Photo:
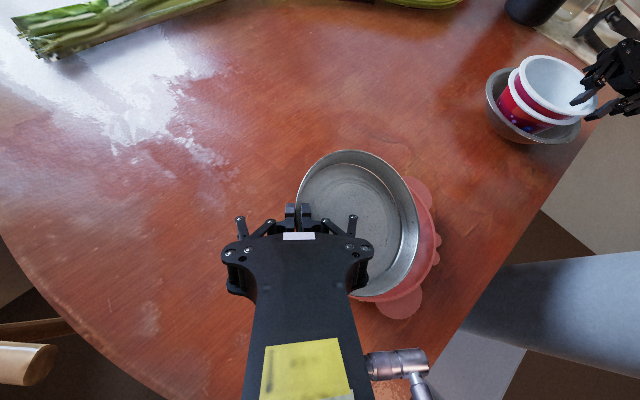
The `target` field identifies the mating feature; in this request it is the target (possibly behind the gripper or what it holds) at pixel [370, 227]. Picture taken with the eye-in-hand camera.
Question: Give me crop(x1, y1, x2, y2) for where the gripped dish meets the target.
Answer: crop(190, 70, 500, 380)
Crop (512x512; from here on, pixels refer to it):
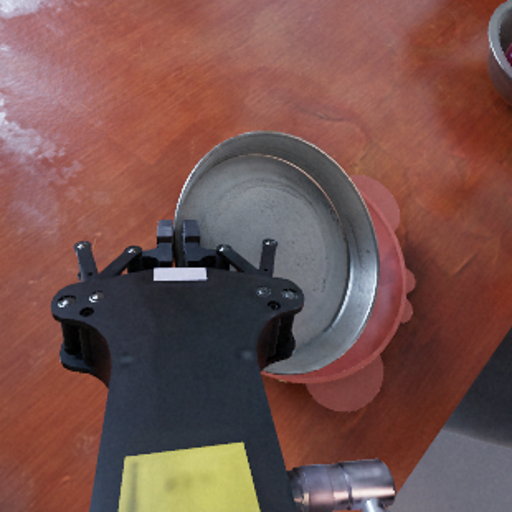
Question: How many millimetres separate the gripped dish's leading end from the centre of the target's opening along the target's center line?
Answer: Unclear from this far: roughly 17 to 44 mm. A closer look would help.
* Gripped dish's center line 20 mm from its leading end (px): [288, 244]
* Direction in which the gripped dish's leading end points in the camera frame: [-0.41, 0.22, 0.89]
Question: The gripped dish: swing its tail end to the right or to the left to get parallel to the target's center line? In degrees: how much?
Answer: Left, 18 degrees
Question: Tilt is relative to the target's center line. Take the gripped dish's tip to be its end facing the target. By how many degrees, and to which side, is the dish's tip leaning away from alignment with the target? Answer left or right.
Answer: 18 degrees, left
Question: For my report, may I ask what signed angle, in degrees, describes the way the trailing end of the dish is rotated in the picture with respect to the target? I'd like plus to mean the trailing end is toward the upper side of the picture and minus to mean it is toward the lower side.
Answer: -7°
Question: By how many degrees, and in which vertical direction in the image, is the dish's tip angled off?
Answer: 7° up
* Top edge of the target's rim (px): [290, 165]
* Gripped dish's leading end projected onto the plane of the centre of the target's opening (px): [261, 259]
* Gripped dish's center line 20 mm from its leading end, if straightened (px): [278, 239]
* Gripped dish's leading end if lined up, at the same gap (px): [310, 251]
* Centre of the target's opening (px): [298, 260]
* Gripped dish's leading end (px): [270, 249]
